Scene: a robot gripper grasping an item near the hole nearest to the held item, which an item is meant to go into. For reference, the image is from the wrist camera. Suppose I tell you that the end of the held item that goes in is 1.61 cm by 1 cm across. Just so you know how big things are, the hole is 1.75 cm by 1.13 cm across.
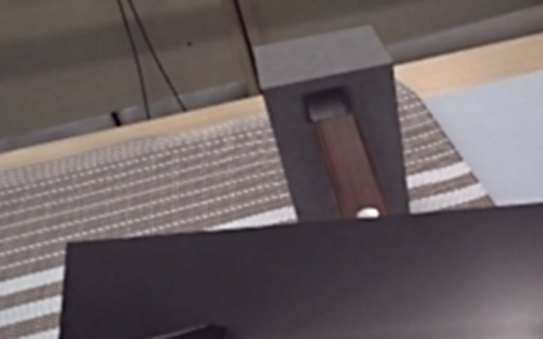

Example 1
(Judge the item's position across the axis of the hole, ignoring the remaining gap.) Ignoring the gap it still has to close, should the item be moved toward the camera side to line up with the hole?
Yes
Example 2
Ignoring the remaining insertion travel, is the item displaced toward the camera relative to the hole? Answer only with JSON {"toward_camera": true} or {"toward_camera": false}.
{"toward_camera": false}
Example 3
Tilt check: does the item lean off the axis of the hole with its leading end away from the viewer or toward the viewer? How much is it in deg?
Toward, 1°
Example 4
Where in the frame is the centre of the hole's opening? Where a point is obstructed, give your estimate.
(327, 104)
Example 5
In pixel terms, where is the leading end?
(336, 128)
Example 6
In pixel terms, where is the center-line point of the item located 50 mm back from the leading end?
(362, 207)
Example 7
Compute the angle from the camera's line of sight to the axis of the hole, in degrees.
26°
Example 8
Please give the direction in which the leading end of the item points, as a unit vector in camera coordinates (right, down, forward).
[-0.25, -0.62, 0.74]
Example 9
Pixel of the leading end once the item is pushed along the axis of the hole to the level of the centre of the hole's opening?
(331, 113)
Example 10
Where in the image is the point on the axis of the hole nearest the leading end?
(332, 118)
